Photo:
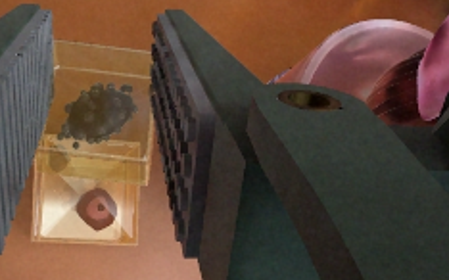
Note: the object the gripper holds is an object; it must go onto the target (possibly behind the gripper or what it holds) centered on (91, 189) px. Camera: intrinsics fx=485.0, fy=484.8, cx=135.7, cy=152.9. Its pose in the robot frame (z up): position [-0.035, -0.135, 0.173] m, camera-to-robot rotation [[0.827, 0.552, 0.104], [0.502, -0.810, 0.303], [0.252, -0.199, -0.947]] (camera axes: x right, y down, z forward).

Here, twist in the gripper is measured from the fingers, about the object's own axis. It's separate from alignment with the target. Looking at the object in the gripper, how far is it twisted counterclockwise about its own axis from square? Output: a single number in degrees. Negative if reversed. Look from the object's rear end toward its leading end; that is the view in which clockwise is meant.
-6
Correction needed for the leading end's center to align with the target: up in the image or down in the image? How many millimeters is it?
Down, 16 mm
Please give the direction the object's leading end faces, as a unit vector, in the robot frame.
[0.24, -0.02, -0.97]
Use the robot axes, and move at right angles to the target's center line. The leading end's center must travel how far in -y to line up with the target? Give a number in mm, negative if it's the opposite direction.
13
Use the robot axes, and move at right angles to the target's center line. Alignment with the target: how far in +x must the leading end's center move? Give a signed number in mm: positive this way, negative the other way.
9
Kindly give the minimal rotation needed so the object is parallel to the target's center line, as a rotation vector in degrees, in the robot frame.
[1, 14, 0]
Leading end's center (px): (99, 123)
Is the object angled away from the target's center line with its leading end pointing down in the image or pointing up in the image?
Down
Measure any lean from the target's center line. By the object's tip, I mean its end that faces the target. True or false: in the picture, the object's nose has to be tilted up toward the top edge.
True
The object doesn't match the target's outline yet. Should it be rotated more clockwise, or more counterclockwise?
It should be rotated more counterclockwise.
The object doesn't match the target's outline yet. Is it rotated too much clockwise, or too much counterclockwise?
It's rotated too much clockwise.
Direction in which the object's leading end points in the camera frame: [-0.06, 0.34, 0.94]
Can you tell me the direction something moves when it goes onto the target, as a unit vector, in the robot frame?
[0.00, 0.00, -1.00]
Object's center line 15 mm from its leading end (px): (98, 98)
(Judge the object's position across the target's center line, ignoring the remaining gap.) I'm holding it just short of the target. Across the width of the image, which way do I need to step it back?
To the right.
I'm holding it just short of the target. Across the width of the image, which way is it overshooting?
To the left.
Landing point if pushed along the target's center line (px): (89, 138)
